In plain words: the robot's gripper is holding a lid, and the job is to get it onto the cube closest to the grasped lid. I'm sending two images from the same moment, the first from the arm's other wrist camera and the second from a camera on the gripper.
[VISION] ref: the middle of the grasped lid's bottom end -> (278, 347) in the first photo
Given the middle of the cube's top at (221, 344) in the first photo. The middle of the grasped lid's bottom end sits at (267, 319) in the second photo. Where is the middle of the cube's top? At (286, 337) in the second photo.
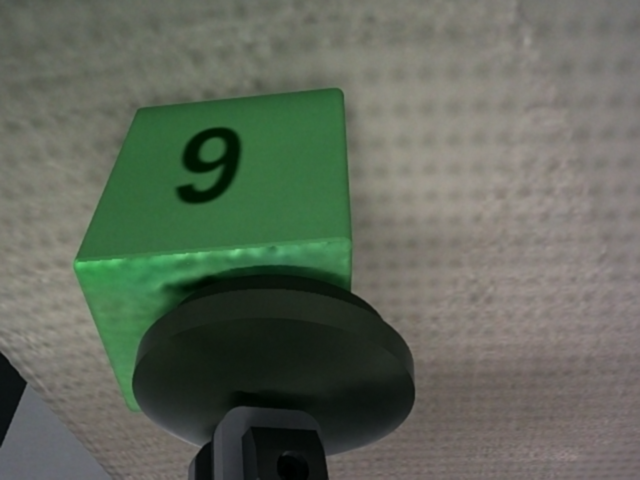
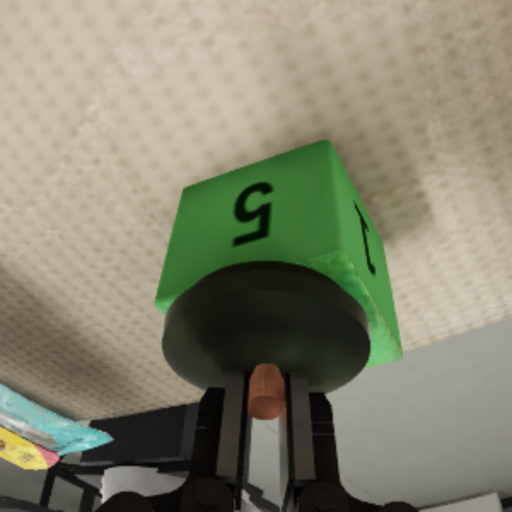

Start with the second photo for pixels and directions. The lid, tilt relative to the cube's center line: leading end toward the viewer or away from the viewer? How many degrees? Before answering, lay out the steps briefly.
If it were straight, the lid would be seen about 53° from end-on
It's seen about 53° from end-on
Its tail end leans 53 - 53 = 0°
Final answer: 0°
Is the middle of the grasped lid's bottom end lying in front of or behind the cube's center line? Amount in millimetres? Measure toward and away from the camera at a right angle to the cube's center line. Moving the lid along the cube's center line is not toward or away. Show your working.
The second photo: leading end at (267, 319), cube at (286, 337)
The first photo: leading end at (278, 347), cube at (221, 344)
Let g be the gap along the axis, d the offset away from the second photo's camera, and s the offset to the right in the second photo
s ≈ -6.9 mm
In the second photo it looks -6.1 mm out along the axis: 0.82 g + 0.57 d + 0.01 s = -6.1
In the first photo it looks 14.2 mm across the axis (right is positive): -0.98 d - 0.18 s = 14.2
Solving: g = 1.8 mm, d = -13.2 mm
Final answer: in front, 13.2 mm
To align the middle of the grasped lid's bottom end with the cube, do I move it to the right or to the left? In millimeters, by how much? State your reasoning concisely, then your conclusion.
Leading end at (267, 319), cube at (286, 337)
Gap along the axis ≈ 1.9 mm
Pushed straight on, it lands at (267, 314)
Its miss has a component of 20.0 px to the left
Scale that way ≈ 2.91 px/mm
Offset = 20.0 / 2.91 = 6.9 mm
Final answer: right, 6.9 mm
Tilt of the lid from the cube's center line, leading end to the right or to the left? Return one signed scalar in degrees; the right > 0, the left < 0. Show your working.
Leading end at (267, 319)
30 mm back along its center line: (264, 399)
If it were straight, that would be at (263, 399)
The difference has a component of 1.5 px to the right
At about 3.41 px/mm, that's 1.5 / 3.41 = 0.4 mm
Its tail end leans asin(0.4 / 30) = 1° that way, so its leading end points to the left
Final answer: -1
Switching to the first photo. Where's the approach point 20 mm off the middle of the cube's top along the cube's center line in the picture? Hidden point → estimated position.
(211, 416)
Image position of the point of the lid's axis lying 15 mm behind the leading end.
(274, 401)
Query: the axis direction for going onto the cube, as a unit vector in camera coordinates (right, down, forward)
[0.00, -0.71, 0.71]
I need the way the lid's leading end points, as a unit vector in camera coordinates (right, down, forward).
[0.01, -0.72, 0.70]
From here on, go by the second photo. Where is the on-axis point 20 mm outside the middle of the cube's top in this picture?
(285, 386)
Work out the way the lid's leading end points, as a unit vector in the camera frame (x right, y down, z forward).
[0.05, -0.66, 0.75]
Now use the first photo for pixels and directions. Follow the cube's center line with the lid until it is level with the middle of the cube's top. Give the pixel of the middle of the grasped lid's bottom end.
(278, 341)
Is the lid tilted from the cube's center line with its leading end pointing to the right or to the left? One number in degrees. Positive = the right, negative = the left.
0
